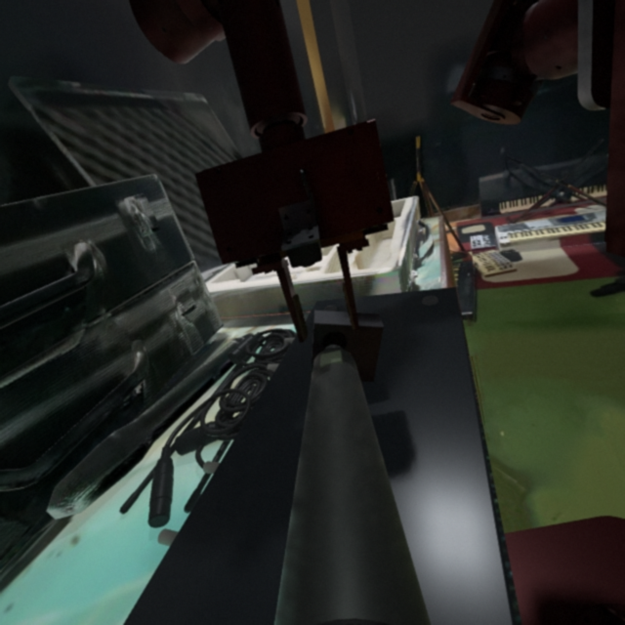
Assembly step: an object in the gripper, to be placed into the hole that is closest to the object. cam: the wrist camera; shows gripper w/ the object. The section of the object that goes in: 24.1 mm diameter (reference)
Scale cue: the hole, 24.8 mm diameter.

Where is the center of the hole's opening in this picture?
x=334, y=342
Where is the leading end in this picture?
x=333, y=355
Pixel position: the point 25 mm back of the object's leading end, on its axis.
x=334, y=365
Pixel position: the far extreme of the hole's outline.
x=335, y=353
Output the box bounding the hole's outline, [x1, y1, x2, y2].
[321, 331, 347, 353]
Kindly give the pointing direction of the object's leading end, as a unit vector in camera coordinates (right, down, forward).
[0.04, -0.20, 0.98]
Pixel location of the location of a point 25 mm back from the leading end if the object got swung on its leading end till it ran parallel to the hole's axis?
x=335, y=372
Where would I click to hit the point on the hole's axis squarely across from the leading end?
x=335, y=350
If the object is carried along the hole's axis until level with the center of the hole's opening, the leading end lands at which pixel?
x=333, y=348
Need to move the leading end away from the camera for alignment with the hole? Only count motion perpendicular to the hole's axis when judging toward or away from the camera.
no
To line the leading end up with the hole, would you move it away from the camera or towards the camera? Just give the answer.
towards
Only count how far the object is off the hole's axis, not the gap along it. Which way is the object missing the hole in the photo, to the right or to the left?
It's missing it to the left.
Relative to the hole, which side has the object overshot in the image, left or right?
Left
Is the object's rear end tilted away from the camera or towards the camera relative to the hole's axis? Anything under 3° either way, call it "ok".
towards
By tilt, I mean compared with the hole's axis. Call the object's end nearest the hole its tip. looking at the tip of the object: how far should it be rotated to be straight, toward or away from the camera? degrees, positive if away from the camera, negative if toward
-15.5°
